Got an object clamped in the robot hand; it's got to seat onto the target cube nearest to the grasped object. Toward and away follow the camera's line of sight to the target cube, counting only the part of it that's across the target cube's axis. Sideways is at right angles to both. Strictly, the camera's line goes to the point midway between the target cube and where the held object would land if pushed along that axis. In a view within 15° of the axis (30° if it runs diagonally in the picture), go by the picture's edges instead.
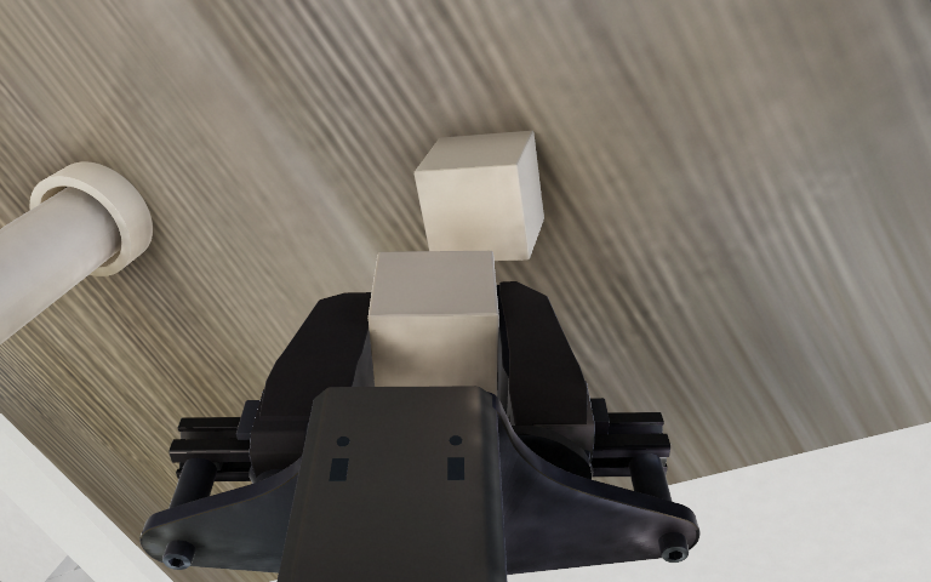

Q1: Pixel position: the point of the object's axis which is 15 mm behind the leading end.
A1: (436, 334)
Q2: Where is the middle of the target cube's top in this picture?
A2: (471, 217)
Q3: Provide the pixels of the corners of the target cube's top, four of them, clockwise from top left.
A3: (411, 170), (517, 164), (530, 262), (430, 264)
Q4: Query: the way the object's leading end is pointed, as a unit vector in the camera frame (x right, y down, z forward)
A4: [-0.02, -0.56, 0.83]
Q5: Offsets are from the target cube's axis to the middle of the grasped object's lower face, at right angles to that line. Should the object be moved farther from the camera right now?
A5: No
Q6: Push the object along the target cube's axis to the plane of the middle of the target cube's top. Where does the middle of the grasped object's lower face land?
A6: (466, 243)
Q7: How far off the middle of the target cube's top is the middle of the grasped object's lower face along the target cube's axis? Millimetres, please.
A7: 30.9 mm
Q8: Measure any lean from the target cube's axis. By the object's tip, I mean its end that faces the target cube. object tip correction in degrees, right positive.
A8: 15
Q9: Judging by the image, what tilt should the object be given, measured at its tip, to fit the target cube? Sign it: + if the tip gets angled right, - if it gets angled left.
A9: 15°
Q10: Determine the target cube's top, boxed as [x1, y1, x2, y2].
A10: [411, 164, 530, 264]
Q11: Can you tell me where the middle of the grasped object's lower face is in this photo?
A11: (437, 299)
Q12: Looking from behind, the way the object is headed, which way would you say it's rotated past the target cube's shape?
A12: Clockwise.
